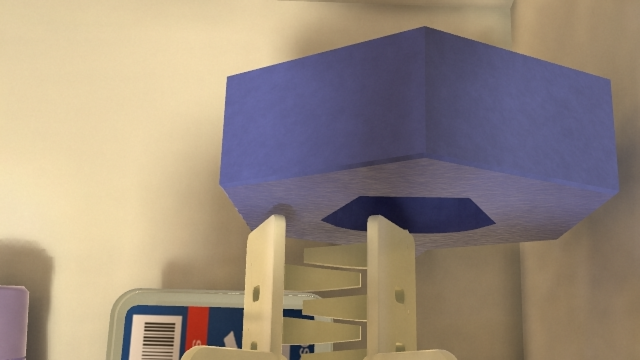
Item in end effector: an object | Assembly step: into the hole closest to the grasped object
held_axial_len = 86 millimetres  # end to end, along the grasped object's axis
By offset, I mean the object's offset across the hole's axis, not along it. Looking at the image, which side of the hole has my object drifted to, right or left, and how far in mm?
Left, 15.4 mm

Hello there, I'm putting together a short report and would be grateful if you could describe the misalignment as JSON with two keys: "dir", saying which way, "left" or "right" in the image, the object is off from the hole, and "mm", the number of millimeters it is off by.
{"dir": "left", "mm": 15.4}

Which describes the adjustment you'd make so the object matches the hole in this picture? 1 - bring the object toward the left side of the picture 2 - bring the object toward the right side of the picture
2

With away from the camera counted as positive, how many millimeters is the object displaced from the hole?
-1.4 mm

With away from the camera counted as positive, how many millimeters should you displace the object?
1.4 mm

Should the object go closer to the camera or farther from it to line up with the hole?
Farther
